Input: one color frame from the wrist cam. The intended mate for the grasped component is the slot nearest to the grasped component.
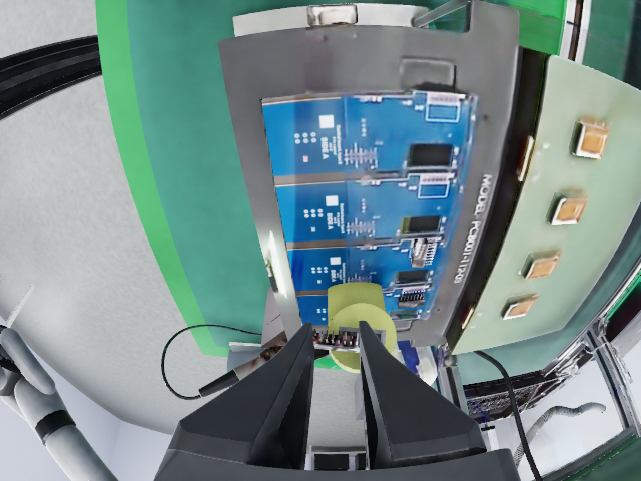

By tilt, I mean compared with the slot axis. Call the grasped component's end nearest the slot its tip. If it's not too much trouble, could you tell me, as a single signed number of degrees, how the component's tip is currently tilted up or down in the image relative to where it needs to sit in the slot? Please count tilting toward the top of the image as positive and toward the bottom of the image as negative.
-6.3°
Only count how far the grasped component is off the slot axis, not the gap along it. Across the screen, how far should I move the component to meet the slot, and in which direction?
14 mm to the right
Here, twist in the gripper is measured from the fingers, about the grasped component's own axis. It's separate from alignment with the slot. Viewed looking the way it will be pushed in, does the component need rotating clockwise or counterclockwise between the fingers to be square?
counterclockwise
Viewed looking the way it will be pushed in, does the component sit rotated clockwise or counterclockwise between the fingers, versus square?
clockwise
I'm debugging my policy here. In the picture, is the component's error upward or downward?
Downward
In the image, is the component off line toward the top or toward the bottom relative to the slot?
Toward the bottom
